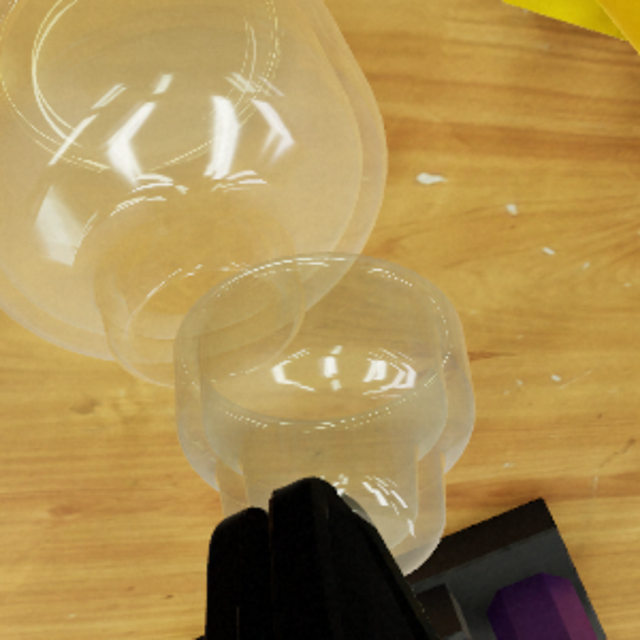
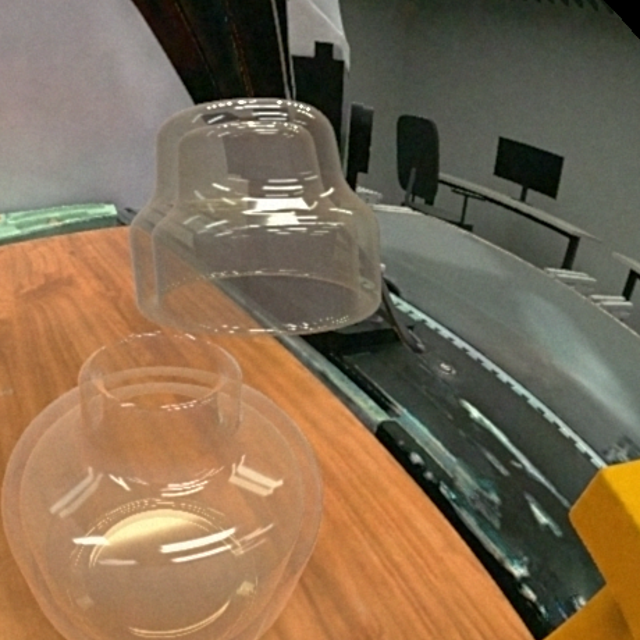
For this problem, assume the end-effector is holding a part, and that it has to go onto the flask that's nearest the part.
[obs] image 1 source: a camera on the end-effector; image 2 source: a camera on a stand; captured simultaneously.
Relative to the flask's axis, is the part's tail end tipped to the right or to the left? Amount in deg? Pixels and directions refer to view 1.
left, 11 deg
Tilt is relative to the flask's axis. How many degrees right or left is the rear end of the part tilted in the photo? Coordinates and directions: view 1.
11° left.
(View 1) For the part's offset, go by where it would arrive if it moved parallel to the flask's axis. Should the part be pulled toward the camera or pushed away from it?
pushed
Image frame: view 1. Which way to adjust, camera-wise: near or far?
Far.
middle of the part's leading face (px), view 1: x=317, y=345
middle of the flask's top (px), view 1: x=210, y=330
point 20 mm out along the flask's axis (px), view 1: x=238, y=440
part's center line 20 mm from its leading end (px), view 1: x=330, y=476
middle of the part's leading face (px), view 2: x=258, y=297
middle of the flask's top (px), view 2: x=159, y=364
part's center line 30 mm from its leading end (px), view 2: x=240, y=110
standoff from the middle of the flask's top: 15 mm
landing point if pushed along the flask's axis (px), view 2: x=250, y=377
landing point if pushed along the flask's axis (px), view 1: x=289, y=264
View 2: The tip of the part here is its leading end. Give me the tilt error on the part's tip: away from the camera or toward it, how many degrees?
Toward the camera, 8°
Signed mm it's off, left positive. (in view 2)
-17 mm
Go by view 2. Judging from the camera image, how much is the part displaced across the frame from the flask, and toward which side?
17 mm toward the right
